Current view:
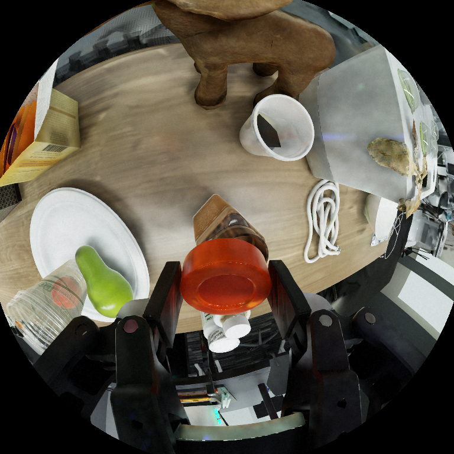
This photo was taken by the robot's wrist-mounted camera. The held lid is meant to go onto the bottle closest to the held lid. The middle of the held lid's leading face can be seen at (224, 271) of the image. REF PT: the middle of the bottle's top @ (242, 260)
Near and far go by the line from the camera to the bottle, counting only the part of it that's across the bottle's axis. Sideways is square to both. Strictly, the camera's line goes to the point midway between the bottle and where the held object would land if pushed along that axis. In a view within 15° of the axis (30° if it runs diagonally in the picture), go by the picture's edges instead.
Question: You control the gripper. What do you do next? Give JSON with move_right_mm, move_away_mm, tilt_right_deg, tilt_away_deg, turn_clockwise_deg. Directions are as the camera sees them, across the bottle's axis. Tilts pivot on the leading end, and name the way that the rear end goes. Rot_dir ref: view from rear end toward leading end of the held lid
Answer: {"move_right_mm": 11.8, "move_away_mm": 9.2, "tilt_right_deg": 13, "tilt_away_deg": -7, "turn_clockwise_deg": 0}
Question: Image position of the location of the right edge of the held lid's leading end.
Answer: (265, 258)
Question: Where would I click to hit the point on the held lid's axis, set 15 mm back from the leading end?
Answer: (226, 294)
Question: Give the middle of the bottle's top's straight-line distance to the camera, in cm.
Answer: 10.5 cm
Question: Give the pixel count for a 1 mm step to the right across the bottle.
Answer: 1.6
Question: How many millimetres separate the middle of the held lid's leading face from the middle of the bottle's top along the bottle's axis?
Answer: 14 mm
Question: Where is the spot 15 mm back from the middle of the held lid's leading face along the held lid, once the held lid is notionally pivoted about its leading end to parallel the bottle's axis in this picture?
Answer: (231, 289)
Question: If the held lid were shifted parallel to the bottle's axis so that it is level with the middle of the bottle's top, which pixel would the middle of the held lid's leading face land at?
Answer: (219, 258)
